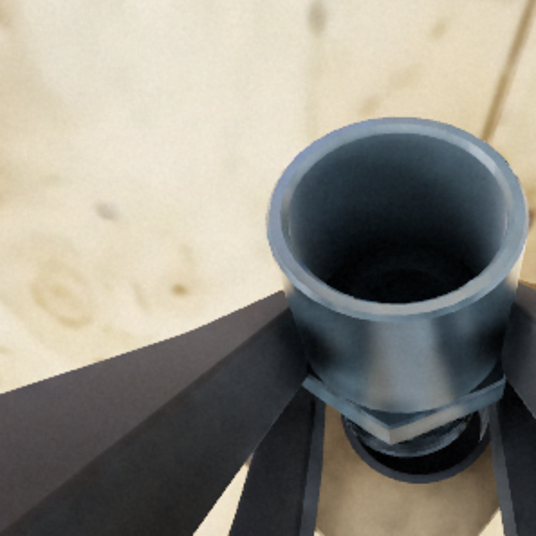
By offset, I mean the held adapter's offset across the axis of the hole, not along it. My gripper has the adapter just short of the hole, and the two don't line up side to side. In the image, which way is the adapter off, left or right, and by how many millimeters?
Left, 1.8 mm
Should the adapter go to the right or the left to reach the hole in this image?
The right
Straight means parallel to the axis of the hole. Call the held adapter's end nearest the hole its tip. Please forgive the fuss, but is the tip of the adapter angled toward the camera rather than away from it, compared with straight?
Yes
